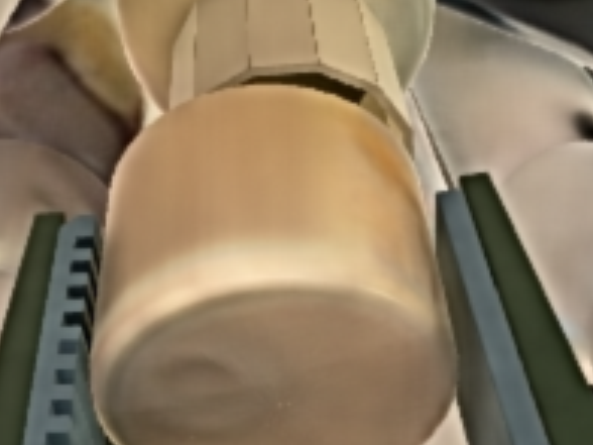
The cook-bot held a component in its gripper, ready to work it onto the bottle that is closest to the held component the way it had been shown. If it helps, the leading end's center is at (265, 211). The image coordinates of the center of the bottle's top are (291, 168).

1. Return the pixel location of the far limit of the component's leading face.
(277, 318)

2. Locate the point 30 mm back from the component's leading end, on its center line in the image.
(279, 388)

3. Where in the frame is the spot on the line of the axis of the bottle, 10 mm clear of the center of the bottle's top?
(296, 214)

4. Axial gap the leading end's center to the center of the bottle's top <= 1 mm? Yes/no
no

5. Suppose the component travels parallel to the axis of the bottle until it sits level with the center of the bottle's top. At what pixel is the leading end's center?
(262, 168)

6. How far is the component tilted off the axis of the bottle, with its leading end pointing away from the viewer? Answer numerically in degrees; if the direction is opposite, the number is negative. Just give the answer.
0

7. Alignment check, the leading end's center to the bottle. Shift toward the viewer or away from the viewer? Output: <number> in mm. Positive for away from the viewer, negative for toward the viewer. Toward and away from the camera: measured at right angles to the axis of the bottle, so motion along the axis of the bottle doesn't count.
0.4

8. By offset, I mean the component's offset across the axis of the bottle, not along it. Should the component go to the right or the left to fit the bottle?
It should go to the right.
